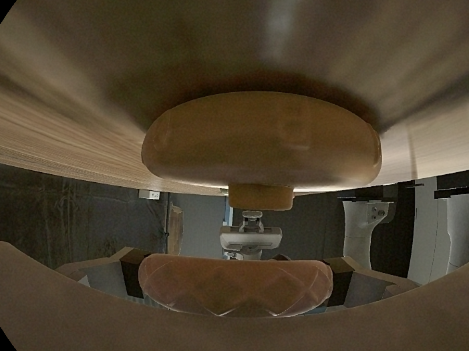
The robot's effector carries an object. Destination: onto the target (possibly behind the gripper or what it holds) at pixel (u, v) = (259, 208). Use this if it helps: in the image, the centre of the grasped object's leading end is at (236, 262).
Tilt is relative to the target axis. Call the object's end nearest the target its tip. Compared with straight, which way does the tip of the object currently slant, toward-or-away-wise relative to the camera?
Away from the camera
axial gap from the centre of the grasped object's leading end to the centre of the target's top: 0.0229 m
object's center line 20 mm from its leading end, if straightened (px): (234, 303)

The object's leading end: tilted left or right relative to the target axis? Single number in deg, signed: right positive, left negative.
-1
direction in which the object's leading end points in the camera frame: [0.03, -0.90, 0.44]
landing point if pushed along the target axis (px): (239, 207)
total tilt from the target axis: 19 degrees
